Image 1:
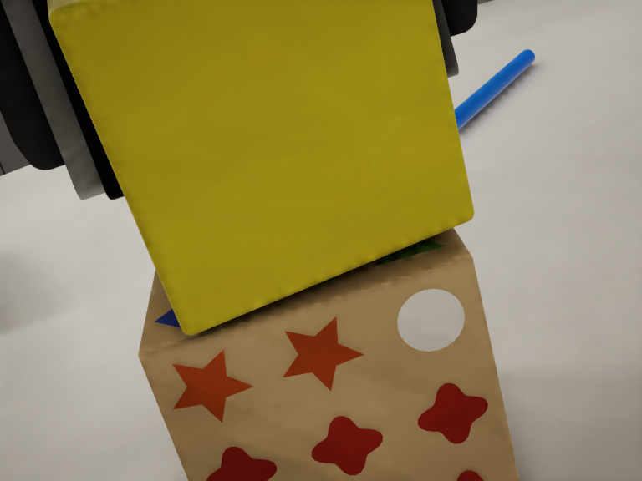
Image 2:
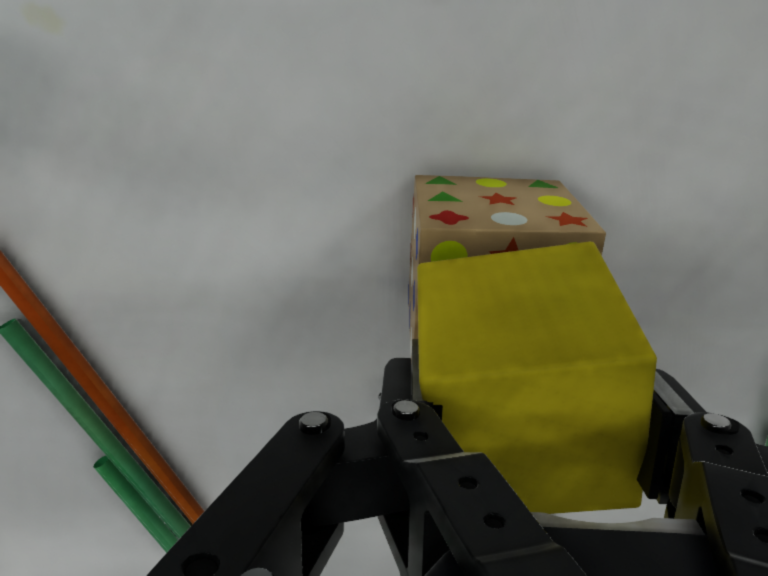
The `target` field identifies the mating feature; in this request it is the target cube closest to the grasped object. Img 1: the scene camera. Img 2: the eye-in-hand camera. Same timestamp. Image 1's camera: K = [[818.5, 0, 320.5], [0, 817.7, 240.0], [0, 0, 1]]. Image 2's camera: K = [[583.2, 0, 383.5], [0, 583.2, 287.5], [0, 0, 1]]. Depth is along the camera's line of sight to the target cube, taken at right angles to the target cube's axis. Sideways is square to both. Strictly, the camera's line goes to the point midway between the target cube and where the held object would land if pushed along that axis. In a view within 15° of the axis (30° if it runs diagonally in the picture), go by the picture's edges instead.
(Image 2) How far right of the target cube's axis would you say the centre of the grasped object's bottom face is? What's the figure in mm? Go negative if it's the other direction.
0.4
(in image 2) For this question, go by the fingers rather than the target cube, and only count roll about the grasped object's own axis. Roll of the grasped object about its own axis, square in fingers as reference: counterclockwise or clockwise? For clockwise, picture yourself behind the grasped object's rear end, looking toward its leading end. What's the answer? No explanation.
Counterclockwise
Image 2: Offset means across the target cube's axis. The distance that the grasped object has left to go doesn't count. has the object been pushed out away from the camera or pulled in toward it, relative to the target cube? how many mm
pushed out away from the camera, 1.0 mm
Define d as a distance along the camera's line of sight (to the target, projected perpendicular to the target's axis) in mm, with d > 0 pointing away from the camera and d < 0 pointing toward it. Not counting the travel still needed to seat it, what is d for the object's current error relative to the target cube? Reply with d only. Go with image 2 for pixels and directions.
1.0
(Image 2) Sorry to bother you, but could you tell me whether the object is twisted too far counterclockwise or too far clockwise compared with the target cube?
Counterclockwise
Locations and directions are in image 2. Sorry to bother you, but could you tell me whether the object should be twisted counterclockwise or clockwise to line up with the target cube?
Clockwise
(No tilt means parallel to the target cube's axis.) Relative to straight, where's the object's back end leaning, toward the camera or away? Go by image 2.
It's leaning away from the camera.
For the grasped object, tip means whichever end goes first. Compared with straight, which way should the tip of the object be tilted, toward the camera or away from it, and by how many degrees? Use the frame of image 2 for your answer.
Away from the camera, 5°
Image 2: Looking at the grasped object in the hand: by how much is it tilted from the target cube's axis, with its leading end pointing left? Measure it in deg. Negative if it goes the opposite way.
-4
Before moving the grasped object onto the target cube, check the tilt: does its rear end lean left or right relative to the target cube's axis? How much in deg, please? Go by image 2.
Left, 4°
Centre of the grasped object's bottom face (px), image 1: (292, 219)
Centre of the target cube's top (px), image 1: (293, 237)
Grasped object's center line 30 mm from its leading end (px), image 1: (242, 62)
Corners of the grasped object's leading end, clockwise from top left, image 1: (145, 219), (367, 133), (479, 220), (186, 341)
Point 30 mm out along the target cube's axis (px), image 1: (248, 79)
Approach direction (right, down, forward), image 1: [0.24, 0.89, 0.38]
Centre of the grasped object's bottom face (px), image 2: (508, 321)
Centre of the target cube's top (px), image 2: (504, 312)
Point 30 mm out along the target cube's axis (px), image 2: (524, 369)
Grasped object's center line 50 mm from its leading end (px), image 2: (538, 449)
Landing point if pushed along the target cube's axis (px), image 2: (506, 314)
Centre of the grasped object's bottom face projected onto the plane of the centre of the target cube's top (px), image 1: (298, 238)
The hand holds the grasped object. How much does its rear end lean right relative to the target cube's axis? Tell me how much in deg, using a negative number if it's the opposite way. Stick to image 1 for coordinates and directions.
-2
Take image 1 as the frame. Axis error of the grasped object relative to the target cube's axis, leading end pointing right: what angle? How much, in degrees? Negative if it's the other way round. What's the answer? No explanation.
2
